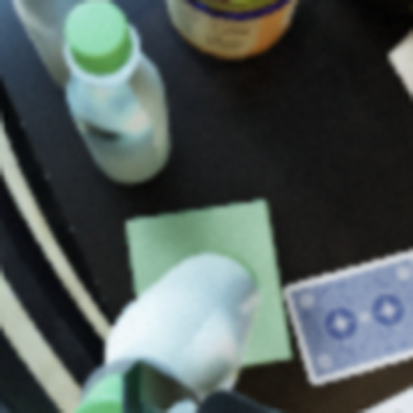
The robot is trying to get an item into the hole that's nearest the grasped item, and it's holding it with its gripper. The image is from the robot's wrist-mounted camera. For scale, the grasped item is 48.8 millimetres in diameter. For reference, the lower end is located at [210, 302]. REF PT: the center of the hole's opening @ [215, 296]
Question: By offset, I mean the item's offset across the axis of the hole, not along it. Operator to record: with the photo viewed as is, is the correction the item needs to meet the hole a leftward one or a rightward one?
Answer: Rightward
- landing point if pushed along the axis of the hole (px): [208, 305]
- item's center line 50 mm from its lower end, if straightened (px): [214, 296]
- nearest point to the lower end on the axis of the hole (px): [218, 292]
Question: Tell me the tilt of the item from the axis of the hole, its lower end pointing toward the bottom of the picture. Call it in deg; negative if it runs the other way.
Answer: -16
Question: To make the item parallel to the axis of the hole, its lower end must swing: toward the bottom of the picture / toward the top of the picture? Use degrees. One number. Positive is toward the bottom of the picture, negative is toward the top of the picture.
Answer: 16
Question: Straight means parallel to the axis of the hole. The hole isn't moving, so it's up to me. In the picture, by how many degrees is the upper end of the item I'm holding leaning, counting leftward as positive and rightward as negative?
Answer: 11°
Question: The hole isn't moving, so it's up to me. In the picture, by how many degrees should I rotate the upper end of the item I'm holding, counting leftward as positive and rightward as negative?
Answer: -11°
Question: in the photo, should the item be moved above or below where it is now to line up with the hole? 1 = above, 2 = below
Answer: 1
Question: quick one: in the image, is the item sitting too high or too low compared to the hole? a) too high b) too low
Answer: b
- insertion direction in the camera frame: [-0.02, 0.12, 0.99]
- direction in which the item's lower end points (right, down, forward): [0.17, -0.15, 0.97]
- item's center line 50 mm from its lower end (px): [192, 328]
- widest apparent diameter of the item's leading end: 99 px
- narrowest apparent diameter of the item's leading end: 94 px
